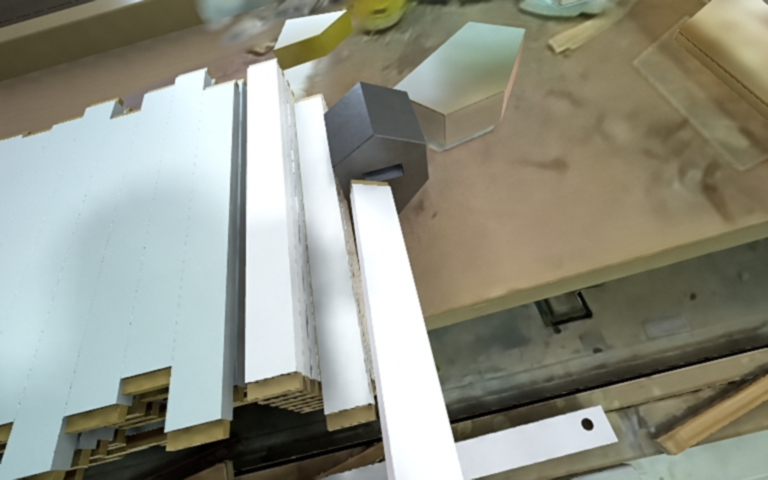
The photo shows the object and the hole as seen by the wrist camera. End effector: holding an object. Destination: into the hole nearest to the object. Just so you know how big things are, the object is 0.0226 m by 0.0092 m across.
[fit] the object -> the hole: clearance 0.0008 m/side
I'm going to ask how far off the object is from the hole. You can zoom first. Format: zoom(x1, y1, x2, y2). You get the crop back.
zoom(260, 130, 450, 320)
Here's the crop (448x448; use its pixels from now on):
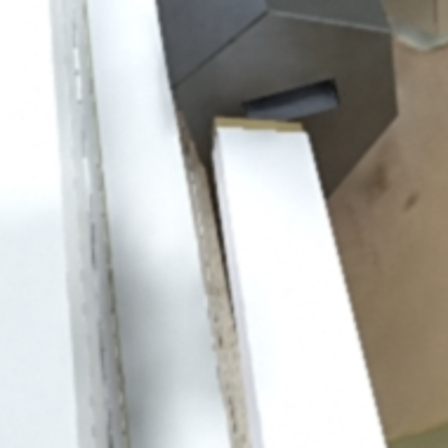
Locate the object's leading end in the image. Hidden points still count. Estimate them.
(256, 126)
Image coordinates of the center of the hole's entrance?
(291, 104)
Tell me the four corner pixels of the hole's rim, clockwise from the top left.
(240, 102), (334, 77), (339, 106), (249, 130)
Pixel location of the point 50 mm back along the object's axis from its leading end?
(284, 274)
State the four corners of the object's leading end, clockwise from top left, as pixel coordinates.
(214, 116), (301, 122), (297, 137), (211, 131)
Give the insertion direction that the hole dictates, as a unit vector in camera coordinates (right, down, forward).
[-0.19, -0.83, 0.52]
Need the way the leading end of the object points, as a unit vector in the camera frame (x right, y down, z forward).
[-0.15, -0.74, 0.65]
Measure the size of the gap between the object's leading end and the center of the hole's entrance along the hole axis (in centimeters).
0.34 cm
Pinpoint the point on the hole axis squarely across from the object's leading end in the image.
(293, 114)
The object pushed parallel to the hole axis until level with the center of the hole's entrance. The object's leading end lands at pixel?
(254, 116)
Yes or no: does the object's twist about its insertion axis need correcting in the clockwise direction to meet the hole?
No
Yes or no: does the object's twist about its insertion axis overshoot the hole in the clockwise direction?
Yes
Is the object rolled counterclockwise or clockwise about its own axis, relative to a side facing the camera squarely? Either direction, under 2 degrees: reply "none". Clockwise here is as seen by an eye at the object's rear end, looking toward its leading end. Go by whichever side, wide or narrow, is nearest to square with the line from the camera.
clockwise
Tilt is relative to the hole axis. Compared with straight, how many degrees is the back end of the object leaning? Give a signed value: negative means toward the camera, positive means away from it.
-9°
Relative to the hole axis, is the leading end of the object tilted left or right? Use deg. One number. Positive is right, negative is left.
1
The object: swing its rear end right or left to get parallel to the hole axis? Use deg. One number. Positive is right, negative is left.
1
